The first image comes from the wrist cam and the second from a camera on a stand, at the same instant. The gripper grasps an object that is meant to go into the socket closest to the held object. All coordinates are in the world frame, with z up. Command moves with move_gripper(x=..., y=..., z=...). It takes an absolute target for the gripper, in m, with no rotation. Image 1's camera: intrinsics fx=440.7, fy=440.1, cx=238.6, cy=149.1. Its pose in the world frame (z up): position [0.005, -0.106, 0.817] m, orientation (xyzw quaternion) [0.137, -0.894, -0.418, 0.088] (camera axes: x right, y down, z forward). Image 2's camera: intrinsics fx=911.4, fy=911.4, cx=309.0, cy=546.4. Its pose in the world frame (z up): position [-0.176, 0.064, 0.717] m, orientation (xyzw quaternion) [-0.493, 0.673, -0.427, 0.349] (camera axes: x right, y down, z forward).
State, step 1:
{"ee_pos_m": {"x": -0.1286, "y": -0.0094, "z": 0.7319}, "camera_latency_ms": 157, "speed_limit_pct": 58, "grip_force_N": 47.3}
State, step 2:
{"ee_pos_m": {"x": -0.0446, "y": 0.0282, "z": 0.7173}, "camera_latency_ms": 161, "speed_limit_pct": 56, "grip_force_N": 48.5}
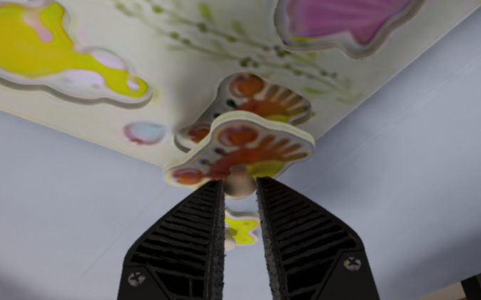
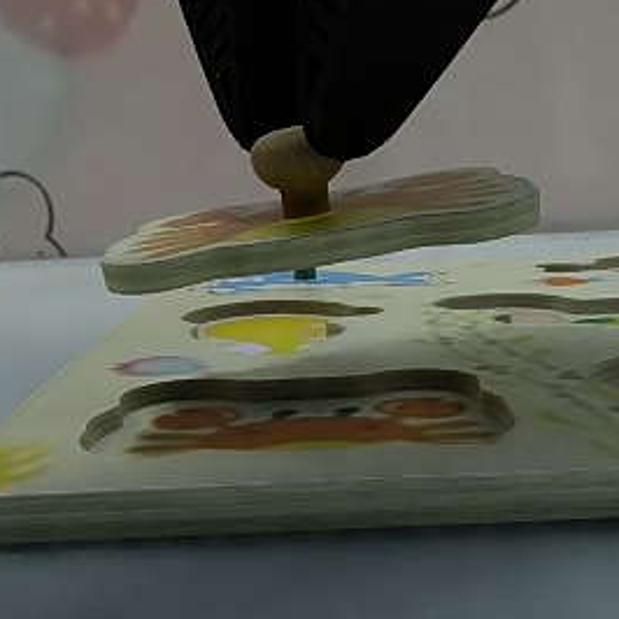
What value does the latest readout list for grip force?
48.5 N

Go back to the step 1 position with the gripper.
move_gripper(x=-0.1286, y=-0.0094, z=0.7319)

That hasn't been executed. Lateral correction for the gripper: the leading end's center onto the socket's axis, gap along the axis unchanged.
move_gripper(x=-0.0499, y=0.0340, z=0.7173)

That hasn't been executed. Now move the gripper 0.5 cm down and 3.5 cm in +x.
move_gripper(x=-0.0096, y=0.0282, z=0.7123)
